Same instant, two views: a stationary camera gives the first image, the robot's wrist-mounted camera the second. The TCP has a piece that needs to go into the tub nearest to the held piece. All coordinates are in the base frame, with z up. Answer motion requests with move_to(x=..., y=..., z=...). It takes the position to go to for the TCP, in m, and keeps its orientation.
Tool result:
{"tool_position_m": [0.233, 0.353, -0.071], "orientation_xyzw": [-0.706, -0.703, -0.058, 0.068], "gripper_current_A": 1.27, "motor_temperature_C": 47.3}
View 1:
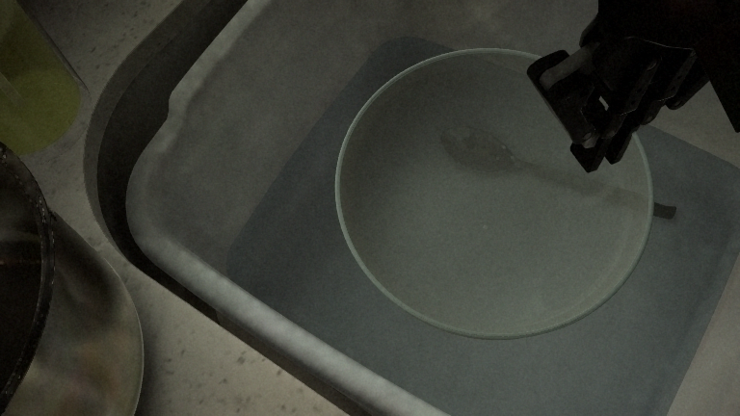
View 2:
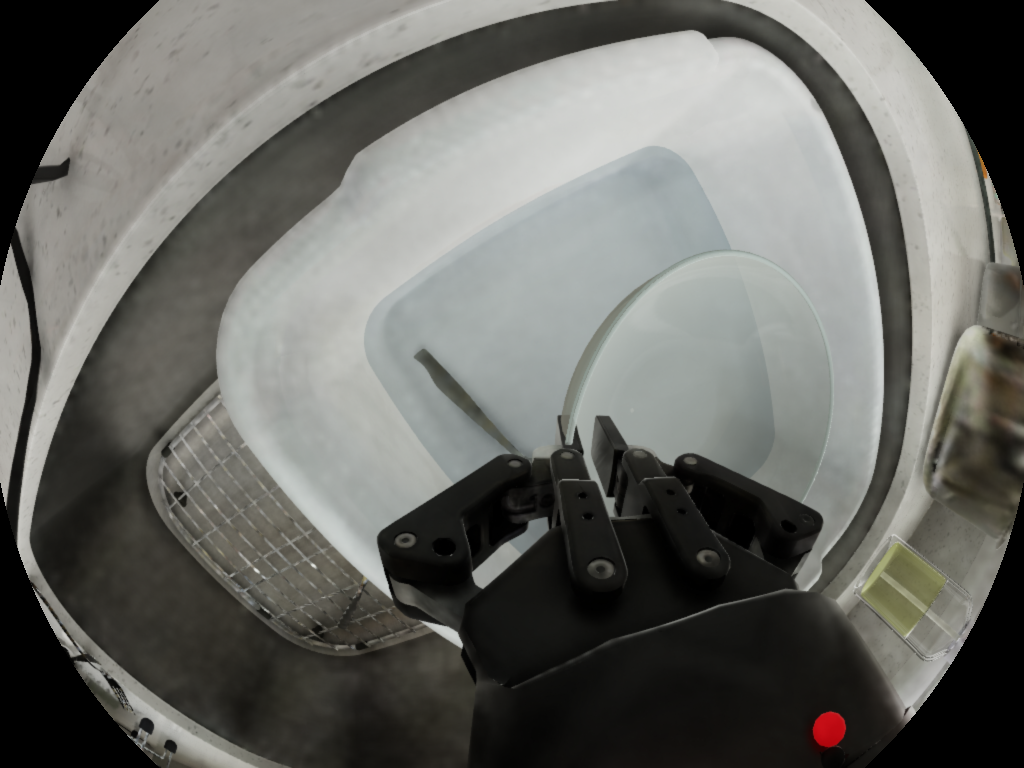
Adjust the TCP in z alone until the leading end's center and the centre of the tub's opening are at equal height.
move_to(x=0.233, y=0.353, z=-0.096)
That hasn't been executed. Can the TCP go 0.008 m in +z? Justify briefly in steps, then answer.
Now at [0.233, 0.353, -0.071]
Move by [0.000, 0.000, 0.008]
x: 0.233 + 0.000 = 0.233
y: 0.353 + 0.000 = 0.353
z: -0.071 + 0.008 = -0.063
=> move_to(x=0.233, y=0.353, z=-0.063)
